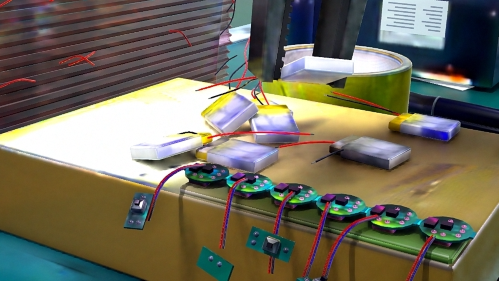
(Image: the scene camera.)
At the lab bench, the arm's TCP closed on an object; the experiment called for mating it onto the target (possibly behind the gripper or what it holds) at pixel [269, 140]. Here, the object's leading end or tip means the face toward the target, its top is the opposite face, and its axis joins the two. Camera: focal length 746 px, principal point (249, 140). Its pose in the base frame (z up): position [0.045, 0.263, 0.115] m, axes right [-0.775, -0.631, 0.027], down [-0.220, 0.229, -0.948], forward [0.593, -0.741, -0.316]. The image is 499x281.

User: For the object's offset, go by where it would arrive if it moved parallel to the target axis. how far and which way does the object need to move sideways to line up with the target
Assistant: 4 mm right
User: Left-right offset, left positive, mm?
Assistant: 4 mm
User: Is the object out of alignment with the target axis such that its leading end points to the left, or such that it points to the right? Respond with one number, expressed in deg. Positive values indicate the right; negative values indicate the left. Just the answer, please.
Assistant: 1.0
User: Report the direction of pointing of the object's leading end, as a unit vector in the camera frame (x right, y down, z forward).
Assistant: [-0.02, 1.00, -0.09]
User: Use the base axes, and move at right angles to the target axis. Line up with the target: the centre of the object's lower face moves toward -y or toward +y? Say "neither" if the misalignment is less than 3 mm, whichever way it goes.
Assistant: -y
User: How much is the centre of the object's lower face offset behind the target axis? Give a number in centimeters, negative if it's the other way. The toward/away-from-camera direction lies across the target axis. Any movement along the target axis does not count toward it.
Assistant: -2.7
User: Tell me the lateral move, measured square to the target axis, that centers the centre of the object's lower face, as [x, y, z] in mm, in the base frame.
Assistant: [13.2, -23.8, 0.0]
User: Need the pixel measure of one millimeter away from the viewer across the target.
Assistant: 0.7
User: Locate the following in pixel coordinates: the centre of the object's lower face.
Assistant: (261, 89)
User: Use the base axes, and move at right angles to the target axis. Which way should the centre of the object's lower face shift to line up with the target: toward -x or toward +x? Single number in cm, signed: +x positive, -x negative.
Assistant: 1.3
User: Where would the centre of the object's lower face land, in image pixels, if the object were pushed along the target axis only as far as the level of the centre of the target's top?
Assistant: (259, 160)
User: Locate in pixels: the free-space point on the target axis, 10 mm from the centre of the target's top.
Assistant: (270, 119)
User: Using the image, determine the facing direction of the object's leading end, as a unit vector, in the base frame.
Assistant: [-0.26, 0.31, -0.91]
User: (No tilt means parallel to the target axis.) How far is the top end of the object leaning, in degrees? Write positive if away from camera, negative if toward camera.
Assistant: +23.8°
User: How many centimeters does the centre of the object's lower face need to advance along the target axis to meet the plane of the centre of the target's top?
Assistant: 3.1 cm
